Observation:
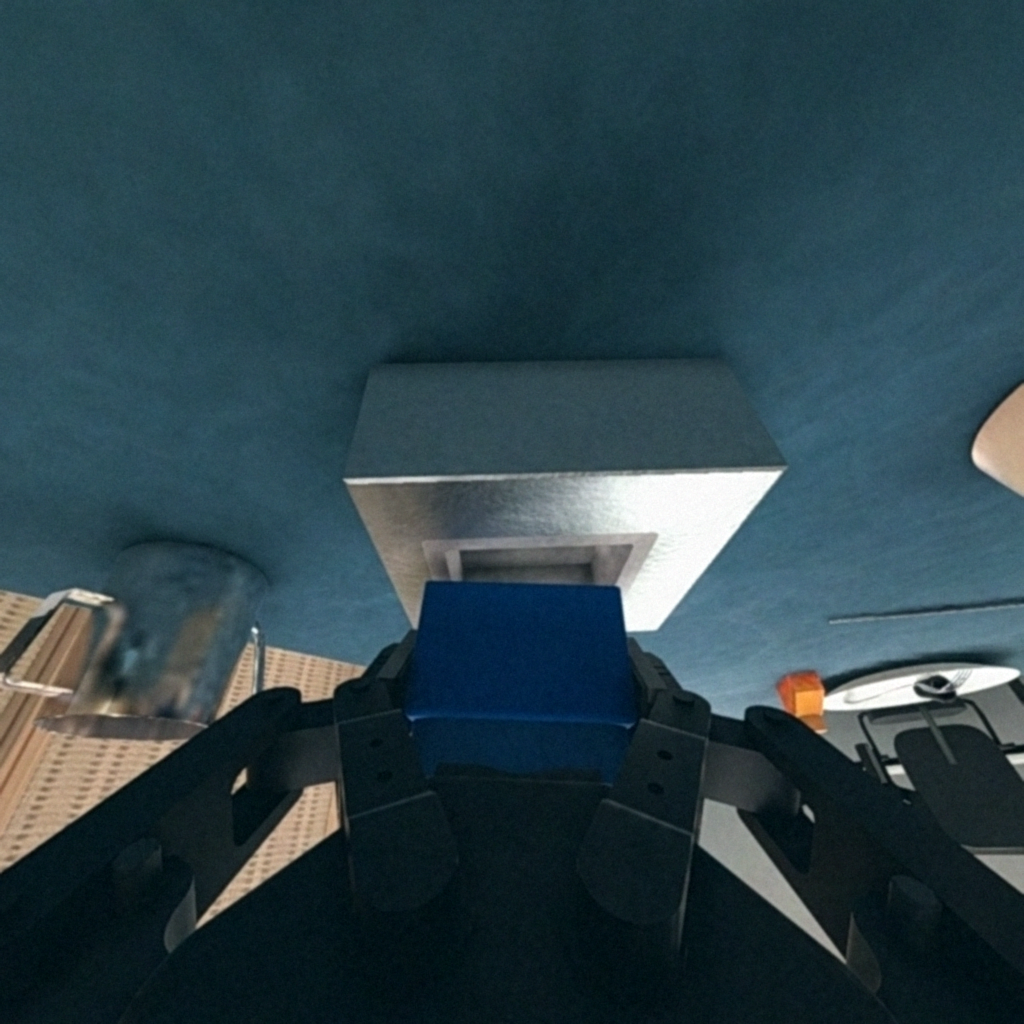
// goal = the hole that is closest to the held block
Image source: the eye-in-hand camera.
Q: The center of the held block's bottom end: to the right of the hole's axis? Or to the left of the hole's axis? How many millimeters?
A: 6.3 mm left
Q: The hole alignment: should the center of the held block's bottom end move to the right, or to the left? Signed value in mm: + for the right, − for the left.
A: 6.3
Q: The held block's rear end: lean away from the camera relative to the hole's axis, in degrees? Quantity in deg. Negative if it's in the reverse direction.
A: 0
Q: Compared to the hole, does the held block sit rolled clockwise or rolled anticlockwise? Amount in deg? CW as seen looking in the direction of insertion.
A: 1° anticlockwise
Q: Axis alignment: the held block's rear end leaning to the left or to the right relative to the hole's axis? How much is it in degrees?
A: 5° left
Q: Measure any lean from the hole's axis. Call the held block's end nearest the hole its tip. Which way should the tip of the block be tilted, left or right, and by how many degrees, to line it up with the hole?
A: Left, 5 degrees
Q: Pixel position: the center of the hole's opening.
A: [535, 589]
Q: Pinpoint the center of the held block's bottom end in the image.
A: [521, 619]
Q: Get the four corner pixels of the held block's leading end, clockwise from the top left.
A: [424, 579], [621, 585], [591, 648], [448, 644]
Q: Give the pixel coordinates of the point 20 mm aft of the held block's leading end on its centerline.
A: [519, 674]
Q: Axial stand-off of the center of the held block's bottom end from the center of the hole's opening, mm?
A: 11.7 mm
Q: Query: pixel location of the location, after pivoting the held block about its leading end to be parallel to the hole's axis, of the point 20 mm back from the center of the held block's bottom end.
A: [524, 674]
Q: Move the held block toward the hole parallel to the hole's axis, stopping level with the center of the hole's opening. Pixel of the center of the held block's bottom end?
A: [519, 591]
